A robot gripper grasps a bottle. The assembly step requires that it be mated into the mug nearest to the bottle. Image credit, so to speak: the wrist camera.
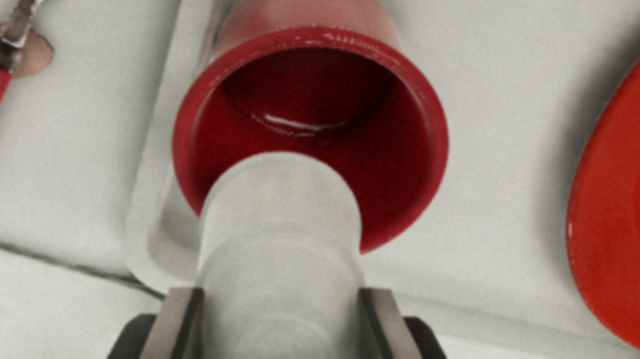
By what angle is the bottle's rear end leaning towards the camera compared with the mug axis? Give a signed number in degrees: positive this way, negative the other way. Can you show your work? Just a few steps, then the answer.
If it were straight, the bottle would be seen about 38° from end-on
It's seen about 21° from end-on
Its rear end leans 38 - 21 = 17° closer to the camera, so its leading end points farther from the camera
So: 17
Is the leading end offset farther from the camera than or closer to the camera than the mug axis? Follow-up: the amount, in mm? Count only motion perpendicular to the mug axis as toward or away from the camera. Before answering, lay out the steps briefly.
Leading end at x=280, y=227, mug at x=309, y=159
Gap along the axis ≈ 36.5 mm
Pushed straight in, it lands at x=280, y=158
Its miss has a component of 2.0 px closer to the camera
Scale that way ≈ 2.56 px/mm
Offset = 2.0 / 2.56 = 0.8 mm
So: 0.8 mm closer
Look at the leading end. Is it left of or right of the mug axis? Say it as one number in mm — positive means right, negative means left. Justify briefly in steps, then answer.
Leading end at x=280, y=227, mug at x=309, y=159
Gap along the axis ≈ 36.5 mm
Pushed straight in, it lands at x=280, y=158
Its miss has a component of 29.3 px left
Scale that way ≈ 3.04 px/mm
Offset = 29.3 / 3.04 = 9.6 mm
So: -9.6
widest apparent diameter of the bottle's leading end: 160 px
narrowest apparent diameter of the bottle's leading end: 149 px
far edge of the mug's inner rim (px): x=312, y=254
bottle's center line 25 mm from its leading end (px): x=280, y=264
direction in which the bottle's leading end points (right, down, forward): [-0.04, -0.27, 0.96]
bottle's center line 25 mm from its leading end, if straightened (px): x=281, y=288
